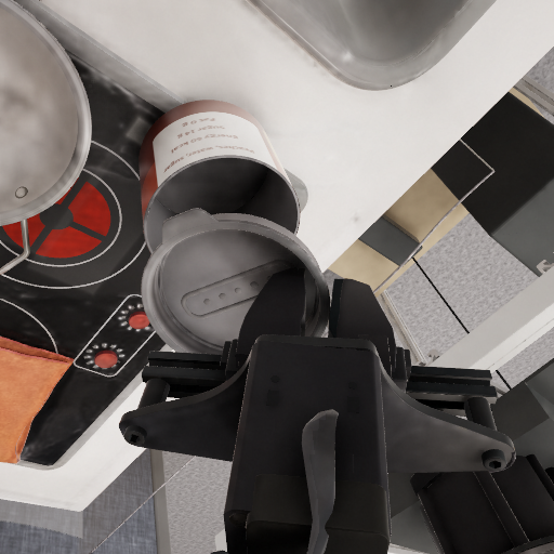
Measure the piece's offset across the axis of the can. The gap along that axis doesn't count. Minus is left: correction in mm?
0.8 mm
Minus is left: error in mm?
-0.8 mm
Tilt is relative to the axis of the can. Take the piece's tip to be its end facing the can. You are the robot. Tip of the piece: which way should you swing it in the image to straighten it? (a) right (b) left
b
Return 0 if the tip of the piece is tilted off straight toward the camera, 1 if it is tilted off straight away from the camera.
1
